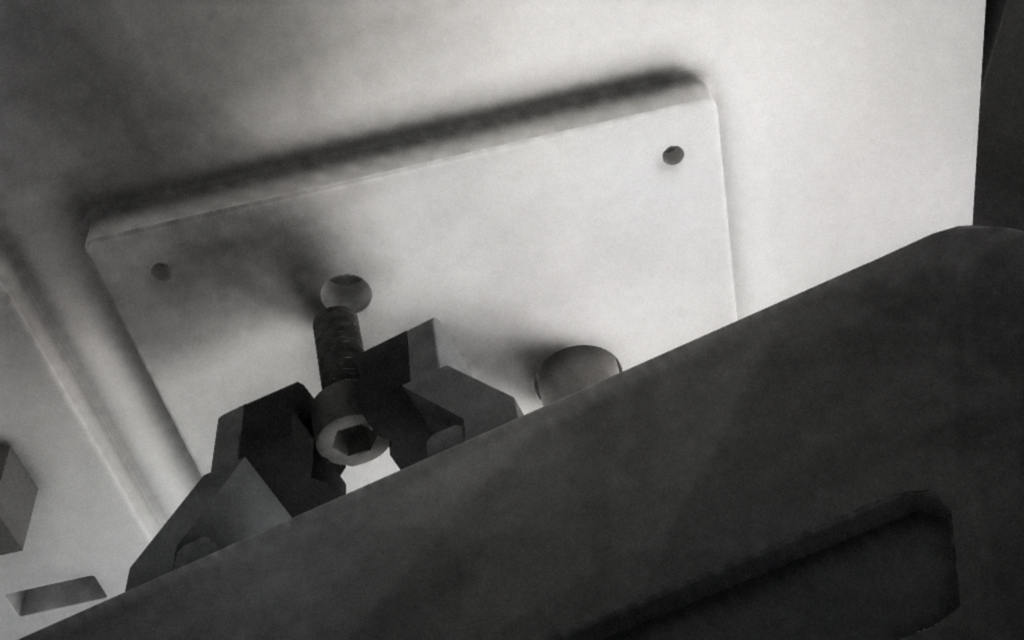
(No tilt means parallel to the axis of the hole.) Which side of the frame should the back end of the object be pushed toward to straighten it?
Left
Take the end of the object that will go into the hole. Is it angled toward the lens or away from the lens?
Toward the lens
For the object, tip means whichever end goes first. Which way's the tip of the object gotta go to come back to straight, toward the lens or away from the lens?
Away
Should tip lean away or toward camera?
away
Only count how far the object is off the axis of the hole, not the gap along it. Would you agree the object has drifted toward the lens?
No
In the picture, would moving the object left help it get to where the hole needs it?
No
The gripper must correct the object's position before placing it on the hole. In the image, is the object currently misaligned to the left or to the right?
To the left
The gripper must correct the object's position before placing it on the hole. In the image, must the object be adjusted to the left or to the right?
To the right
